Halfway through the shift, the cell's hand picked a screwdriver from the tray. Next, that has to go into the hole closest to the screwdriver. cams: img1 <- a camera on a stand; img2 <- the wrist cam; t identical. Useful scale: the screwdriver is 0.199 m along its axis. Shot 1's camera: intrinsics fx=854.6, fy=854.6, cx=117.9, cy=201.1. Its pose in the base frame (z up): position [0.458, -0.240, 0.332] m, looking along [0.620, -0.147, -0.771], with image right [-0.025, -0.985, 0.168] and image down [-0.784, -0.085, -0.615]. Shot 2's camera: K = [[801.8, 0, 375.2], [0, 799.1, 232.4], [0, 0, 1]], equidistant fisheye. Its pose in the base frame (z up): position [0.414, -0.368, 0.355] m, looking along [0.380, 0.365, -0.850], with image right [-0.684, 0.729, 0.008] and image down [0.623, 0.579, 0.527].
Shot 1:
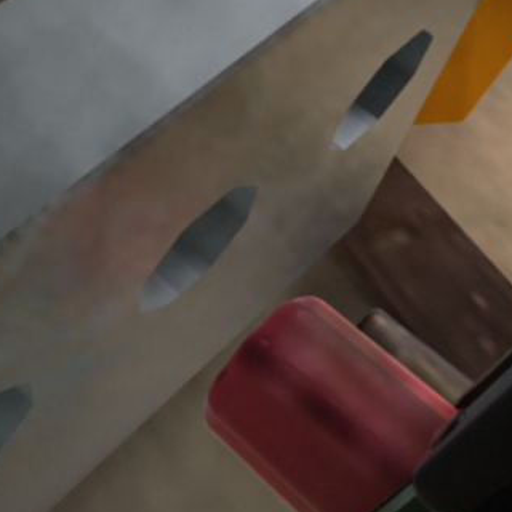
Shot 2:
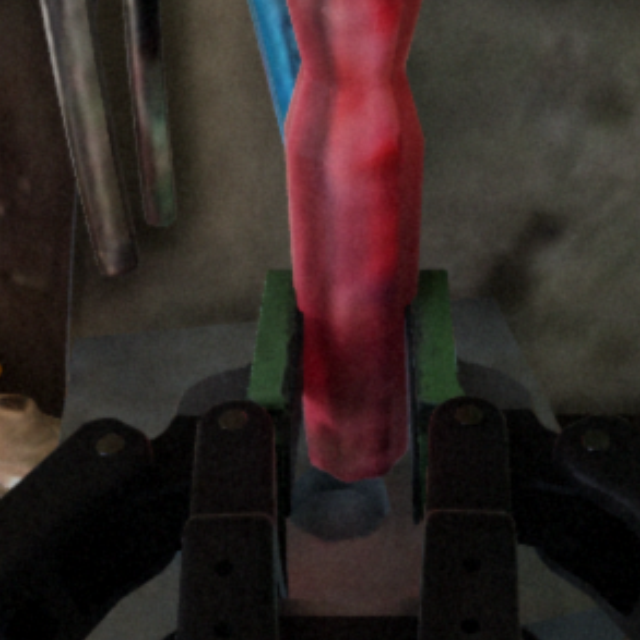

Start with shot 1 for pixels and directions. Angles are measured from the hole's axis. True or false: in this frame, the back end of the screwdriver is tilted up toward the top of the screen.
True
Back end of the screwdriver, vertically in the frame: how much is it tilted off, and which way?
2°, up
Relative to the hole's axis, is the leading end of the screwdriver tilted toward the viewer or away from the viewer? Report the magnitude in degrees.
2 degrees away
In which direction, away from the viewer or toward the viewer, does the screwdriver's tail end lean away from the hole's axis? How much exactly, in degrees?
2 degrees toward
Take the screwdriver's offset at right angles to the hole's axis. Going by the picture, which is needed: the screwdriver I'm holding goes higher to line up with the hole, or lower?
higher
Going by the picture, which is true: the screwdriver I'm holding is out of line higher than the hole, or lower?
lower
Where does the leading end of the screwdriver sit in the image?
[249, 351]
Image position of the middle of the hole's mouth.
[198, 249]
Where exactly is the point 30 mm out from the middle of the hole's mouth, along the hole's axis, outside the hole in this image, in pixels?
[359, 395]
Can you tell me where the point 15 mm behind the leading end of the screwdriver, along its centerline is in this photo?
[334, 425]
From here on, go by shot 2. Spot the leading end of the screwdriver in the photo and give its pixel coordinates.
[357, 447]
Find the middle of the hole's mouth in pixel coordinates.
[337, 500]
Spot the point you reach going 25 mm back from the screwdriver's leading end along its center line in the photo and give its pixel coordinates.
[354, 371]
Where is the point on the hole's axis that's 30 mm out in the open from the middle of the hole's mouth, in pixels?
[334, 413]
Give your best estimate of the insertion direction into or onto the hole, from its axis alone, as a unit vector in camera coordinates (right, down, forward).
[-0.01, 0.85, 0.53]
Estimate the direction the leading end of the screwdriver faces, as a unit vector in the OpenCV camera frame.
[0.00, 0.82, 0.57]
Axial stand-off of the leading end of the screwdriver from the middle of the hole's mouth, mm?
15.3 mm
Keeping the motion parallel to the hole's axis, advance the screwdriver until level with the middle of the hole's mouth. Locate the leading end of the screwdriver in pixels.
[357, 489]
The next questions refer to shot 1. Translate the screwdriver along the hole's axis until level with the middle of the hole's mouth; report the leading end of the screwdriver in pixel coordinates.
[172, 279]
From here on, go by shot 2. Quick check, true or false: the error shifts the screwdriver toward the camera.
False
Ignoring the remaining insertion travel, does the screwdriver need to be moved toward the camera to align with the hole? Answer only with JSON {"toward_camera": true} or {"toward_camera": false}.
{"toward_camera": true}
